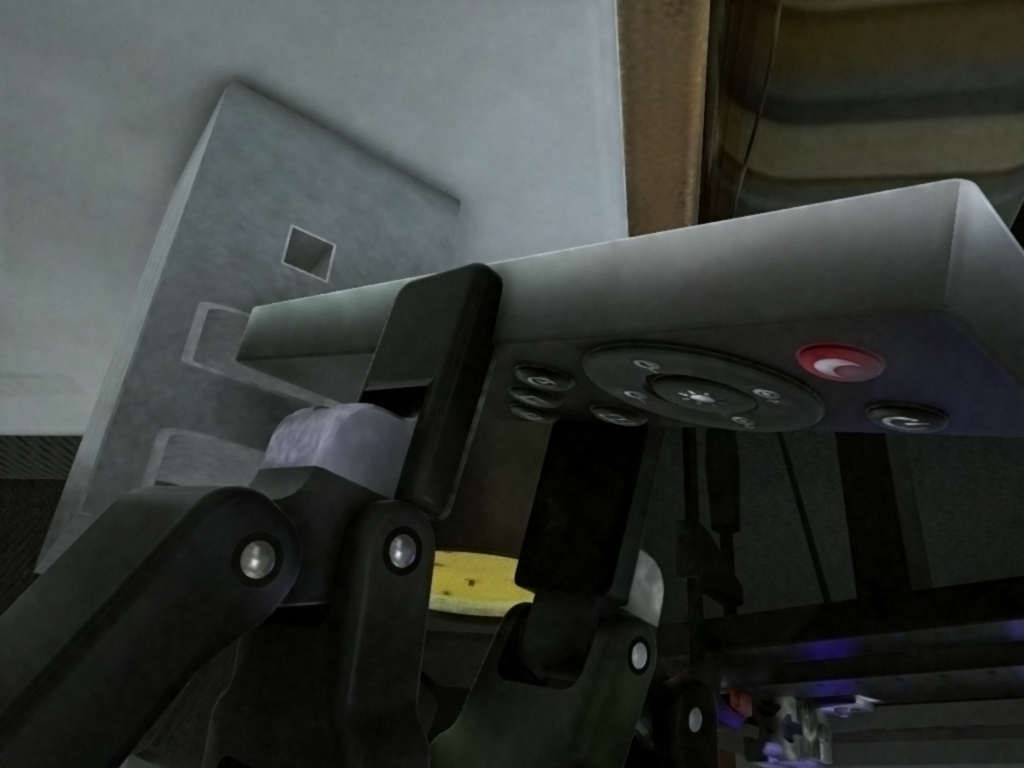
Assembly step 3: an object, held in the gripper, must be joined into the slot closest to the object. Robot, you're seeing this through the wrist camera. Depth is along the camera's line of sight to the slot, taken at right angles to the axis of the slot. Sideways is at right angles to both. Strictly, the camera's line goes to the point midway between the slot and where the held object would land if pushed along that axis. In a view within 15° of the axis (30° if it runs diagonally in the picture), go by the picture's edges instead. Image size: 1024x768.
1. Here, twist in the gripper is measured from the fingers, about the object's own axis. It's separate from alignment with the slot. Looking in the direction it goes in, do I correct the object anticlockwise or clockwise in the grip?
clockwise

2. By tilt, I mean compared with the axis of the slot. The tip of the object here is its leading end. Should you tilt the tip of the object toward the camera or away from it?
toward

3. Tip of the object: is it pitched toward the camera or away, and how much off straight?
Away, 13°

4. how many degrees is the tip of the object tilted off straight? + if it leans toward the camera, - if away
-13°

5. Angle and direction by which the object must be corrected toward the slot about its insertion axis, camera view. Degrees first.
2° clockwise

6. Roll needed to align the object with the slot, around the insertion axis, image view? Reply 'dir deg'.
cw 2

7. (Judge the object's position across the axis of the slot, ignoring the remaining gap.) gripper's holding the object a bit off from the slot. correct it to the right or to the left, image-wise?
to the left

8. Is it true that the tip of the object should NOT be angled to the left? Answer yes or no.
yes

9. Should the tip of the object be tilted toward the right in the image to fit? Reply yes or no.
yes

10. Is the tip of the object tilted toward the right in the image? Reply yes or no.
no
